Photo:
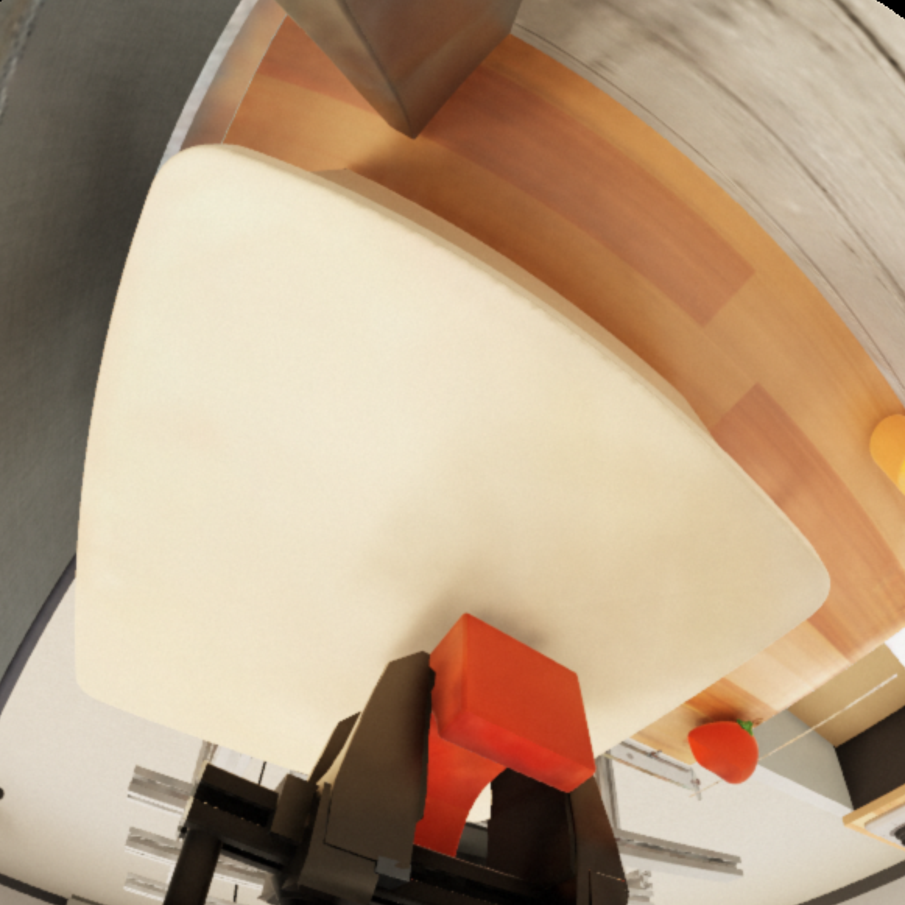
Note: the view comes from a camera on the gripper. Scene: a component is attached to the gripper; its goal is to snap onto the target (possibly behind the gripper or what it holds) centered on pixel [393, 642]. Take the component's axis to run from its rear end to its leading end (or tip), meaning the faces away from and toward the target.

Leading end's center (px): [447, 723]
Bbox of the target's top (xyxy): [67, 130, 851, 826]
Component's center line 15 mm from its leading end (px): [445, 773]
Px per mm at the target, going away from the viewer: 2.9
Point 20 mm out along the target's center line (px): [384, 717]
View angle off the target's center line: 49°
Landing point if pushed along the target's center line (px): [448, 693]
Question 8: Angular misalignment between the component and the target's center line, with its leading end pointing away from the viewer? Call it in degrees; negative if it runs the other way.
10
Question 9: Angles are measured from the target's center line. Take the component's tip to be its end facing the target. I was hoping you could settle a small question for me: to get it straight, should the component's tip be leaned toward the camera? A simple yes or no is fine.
Yes
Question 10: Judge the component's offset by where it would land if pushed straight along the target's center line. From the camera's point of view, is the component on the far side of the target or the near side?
The far side
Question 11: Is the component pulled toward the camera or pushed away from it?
pushed
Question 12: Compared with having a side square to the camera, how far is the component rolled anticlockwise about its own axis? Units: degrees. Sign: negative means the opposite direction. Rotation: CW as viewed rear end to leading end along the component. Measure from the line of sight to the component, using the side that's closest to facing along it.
-31
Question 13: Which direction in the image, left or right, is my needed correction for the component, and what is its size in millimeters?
Left, 14 mm
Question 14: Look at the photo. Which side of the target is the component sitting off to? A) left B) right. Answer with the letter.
B
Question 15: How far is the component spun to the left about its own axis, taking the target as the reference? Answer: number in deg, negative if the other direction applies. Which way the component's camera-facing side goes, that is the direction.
0
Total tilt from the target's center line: 10°
